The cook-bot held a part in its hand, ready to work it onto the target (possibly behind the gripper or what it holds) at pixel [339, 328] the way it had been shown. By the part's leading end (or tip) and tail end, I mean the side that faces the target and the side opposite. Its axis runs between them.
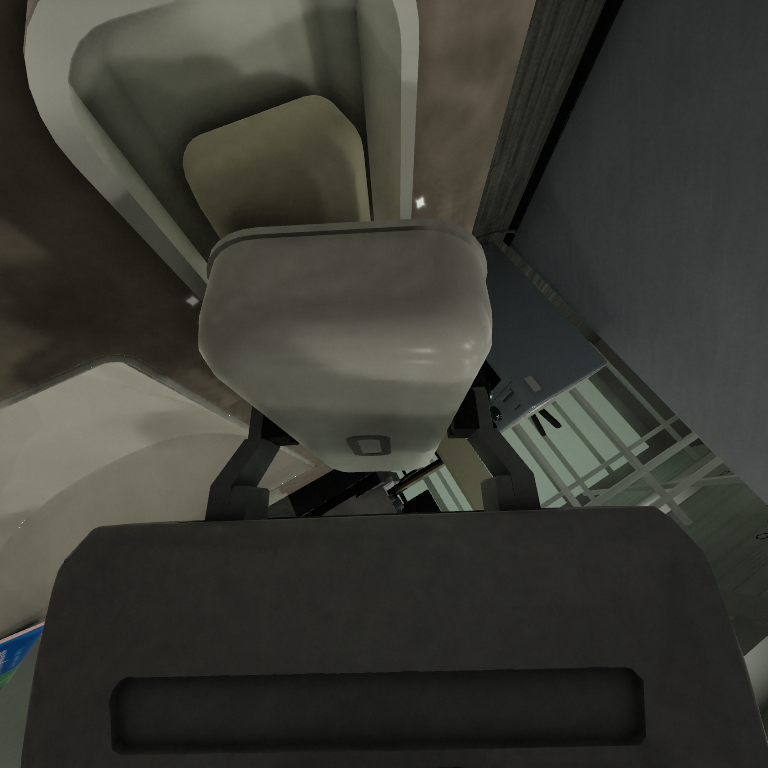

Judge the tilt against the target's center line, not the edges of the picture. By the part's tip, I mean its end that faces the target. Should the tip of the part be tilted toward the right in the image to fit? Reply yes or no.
no
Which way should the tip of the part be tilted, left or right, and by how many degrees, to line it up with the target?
Left, 27 degrees
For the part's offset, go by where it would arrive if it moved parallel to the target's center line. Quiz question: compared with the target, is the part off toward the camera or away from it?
Away from it
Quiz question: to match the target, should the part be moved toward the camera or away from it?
Toward it
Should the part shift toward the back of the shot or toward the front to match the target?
Toward the front
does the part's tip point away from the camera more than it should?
yes
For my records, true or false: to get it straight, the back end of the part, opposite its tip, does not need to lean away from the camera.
False
